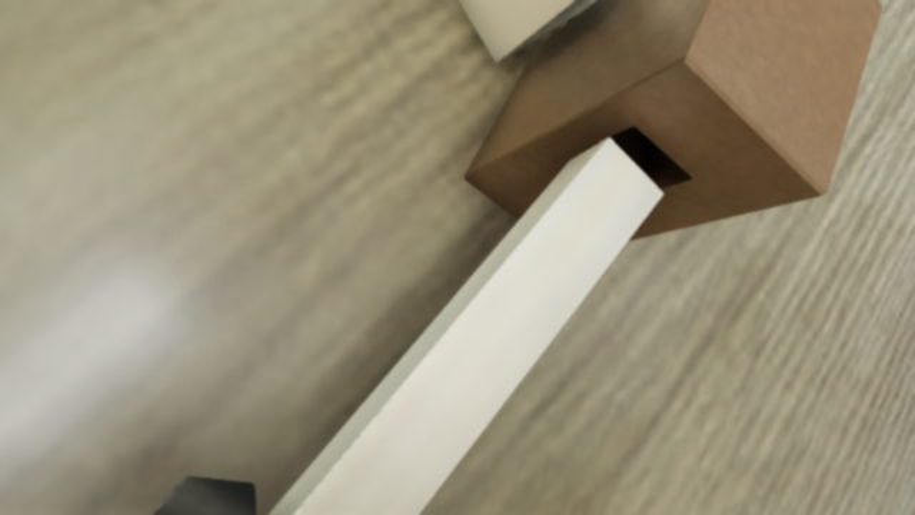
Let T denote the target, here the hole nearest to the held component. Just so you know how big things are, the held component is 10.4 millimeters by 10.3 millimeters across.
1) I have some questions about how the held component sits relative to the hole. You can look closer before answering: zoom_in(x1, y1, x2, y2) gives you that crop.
zoom_in(360, 0, 840, 480)
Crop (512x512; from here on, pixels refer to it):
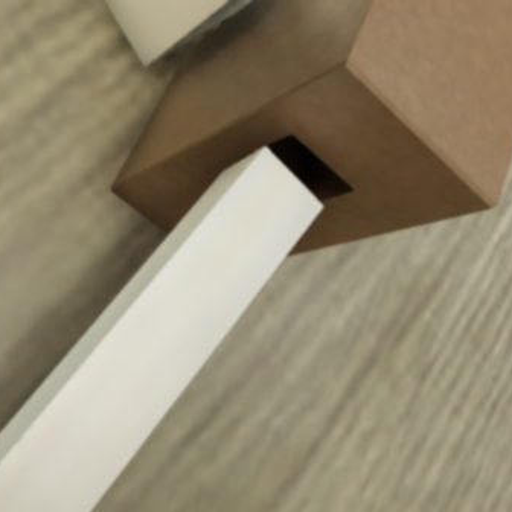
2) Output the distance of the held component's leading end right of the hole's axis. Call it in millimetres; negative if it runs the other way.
-1.6
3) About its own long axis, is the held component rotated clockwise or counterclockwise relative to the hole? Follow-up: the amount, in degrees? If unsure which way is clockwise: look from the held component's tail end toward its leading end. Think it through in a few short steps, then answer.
Across its leading end, its midline runs from (243, 158) to (299, 215)
Matched to the hole, that would run from (246, 156) to (296, 216)
So it's rolled about 7° counterclockwise
So: Counterclockwise, 7°
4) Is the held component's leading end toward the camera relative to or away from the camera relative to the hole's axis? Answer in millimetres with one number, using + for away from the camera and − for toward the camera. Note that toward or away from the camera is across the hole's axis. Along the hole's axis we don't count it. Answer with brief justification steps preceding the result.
Leading end at (271, 187), hole at (291, 175)
Gap along the axis ≈ 3.3 mm
Pushed straight in, it lands at (281, 167)
Its miss has a component of 3.9 px toward the camera
Scale that way ≈ 4.66 px/mm
Offset = 3.9 / 4.66 = 0.8 mm
So: -0.8
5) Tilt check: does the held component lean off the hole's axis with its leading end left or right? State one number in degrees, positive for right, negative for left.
+12
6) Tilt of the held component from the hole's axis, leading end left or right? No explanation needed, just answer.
Right
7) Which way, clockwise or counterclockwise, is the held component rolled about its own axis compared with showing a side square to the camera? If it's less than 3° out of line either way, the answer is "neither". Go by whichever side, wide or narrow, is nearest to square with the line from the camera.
Clockwise
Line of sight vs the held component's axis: 57°
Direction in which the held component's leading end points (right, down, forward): [0.62, -0.72, 0.31]
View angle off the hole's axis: 55°
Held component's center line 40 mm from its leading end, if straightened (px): (135, 487)
